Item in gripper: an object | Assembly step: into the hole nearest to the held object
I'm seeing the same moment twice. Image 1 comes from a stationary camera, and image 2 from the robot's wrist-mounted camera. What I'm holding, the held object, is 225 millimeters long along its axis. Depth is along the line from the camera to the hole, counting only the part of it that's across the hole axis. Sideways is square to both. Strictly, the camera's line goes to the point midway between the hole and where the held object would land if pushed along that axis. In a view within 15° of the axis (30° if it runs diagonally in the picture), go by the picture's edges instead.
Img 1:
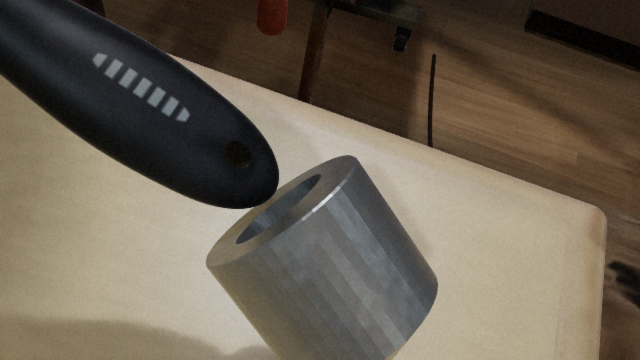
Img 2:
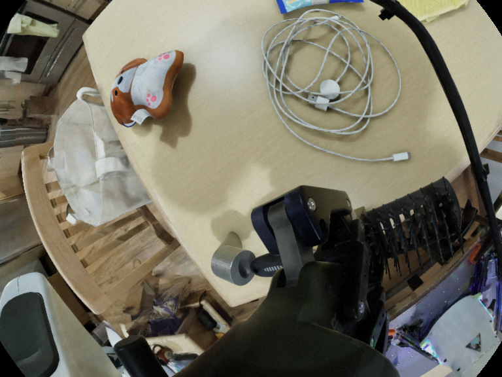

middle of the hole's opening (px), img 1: [279, 207]
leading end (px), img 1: [274, 192]
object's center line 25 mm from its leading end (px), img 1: [193, 139]
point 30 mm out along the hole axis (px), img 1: [206, 107]
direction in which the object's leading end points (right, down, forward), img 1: [0.81, 0.54, 0.25]
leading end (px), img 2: [251, 269]
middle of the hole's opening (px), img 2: [244, 268]
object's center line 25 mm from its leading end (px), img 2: [266, 266]
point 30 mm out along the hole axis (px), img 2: [263, 274]
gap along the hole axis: 2 mm
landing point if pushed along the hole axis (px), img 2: [249, 268]
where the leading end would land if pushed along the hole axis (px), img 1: [279, 198]
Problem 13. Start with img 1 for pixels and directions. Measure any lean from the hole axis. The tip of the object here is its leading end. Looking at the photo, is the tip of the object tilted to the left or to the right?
To the right.
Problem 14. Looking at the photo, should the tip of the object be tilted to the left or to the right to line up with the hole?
To the left.
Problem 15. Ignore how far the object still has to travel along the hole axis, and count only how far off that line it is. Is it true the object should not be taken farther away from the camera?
Yes
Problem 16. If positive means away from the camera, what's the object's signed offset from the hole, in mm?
+9 mm
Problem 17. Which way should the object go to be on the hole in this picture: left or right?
left
